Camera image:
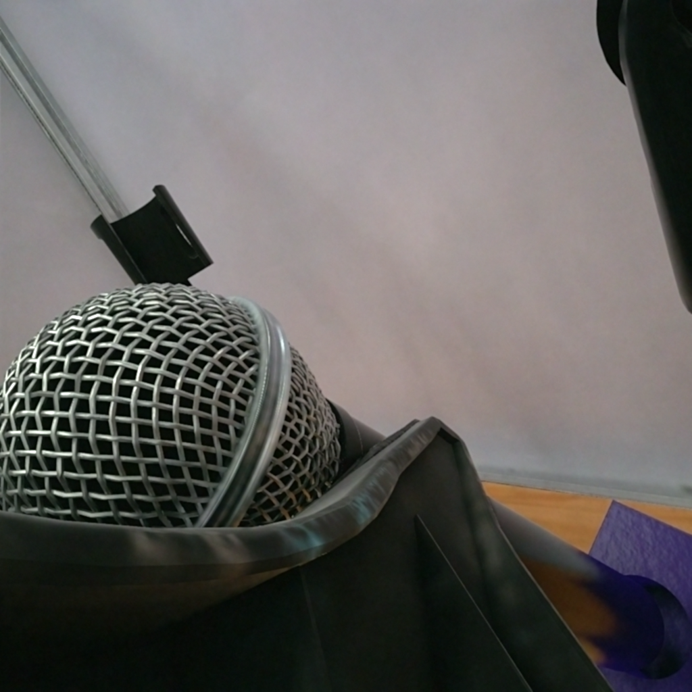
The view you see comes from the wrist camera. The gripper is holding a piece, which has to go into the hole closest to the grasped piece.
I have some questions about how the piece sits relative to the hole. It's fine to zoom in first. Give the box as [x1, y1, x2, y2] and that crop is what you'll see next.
[482, 482, 692, 692]
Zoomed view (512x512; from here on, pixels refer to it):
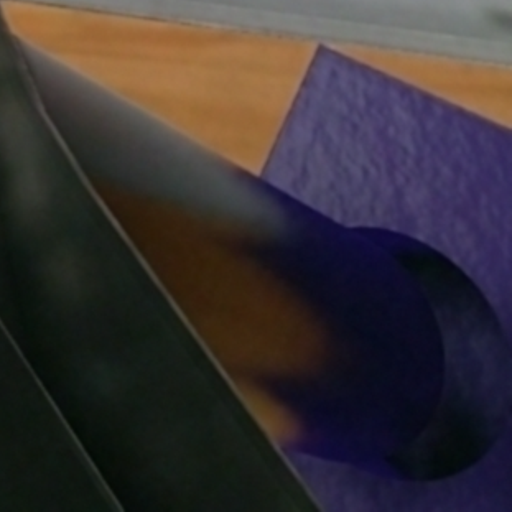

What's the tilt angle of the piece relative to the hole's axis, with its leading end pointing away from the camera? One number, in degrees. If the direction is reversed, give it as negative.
-2

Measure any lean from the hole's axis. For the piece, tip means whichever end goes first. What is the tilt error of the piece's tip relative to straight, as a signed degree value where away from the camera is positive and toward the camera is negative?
-2°

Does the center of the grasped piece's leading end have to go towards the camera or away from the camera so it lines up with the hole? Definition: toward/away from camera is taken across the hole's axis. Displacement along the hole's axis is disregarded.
Towards

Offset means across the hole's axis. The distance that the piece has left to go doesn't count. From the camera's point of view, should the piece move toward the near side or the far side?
Toward the near side.

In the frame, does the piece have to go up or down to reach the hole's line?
It has to go up in the frame.

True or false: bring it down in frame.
False

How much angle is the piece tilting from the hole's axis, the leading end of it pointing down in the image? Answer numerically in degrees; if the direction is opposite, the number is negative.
2
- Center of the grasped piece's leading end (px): (327, 339)
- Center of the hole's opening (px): (380, 347)
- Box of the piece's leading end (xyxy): [220, 226, 447, 463]
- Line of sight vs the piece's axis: 19°
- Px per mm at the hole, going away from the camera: 6.7
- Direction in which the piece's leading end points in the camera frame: [0.67, 0.46, 0.58]
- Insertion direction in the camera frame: [0.65, 0.44, 0.62]
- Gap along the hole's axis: 16 mm
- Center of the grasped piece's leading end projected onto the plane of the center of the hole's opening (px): (358, 349)
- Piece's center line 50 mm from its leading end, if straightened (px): (212, 299)
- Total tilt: 3°
